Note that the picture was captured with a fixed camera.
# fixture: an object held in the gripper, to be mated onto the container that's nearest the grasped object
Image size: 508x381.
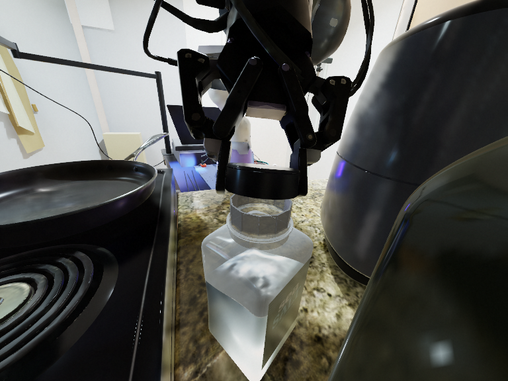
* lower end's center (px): (261, 190)
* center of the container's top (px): (260, 199)
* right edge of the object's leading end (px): (296, 194)
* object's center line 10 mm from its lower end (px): (262, 178)
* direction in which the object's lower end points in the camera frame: [-0.09, 0.98, 0.18]
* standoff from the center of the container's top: 7.7 mm
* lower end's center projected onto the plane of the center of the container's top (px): (260, 199)
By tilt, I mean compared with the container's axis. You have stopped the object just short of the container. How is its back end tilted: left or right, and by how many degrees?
Right, 2°
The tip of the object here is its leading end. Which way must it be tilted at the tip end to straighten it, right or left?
right
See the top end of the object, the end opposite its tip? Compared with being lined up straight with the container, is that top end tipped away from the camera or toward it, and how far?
Away from the camera, 14 degrees.
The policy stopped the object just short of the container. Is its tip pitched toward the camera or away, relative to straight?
Its tip is pitched toward the camera.
